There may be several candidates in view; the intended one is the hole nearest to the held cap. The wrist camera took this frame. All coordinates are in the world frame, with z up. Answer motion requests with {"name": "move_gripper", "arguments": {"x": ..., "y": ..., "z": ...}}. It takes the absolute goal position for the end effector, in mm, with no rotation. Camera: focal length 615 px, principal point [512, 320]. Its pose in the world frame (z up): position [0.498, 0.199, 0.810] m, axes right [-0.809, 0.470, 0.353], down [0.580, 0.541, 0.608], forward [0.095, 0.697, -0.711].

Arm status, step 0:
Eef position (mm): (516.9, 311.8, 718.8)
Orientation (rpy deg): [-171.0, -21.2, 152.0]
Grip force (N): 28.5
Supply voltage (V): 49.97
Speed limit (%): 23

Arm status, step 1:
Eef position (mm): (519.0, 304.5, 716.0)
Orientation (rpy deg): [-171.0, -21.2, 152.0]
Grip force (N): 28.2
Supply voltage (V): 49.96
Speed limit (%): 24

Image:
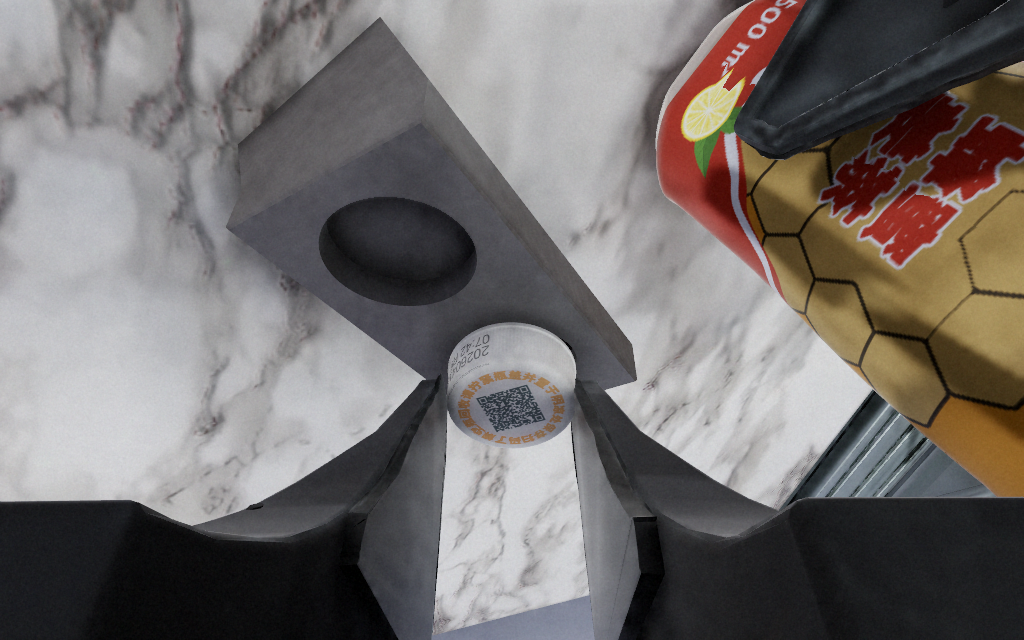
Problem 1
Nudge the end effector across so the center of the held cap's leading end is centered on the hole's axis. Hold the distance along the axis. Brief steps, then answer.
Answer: Now at (519.0, 304.5, 716.0)
Move by (1.2, 3.9, -0.6)
x: 519.0 + 1.2 = 520.2
y: 304.5 + 3.9 = 308.4
z: 716.0 - 0.6 = 715.4
So: {"name": "move_gripper", "arguments": {"x": 520.2, "y": 308.4, "z": 715.4}}
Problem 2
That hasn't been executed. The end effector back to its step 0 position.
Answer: {"name": "move_gripper", "arguments": {"x": 516.9, "y": 311.8, "z": 718.8}}
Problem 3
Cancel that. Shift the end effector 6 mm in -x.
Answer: {"name": "move_gripper", "arguments": {"x": 513.0, "y": 304.5, "z": 716.0}}
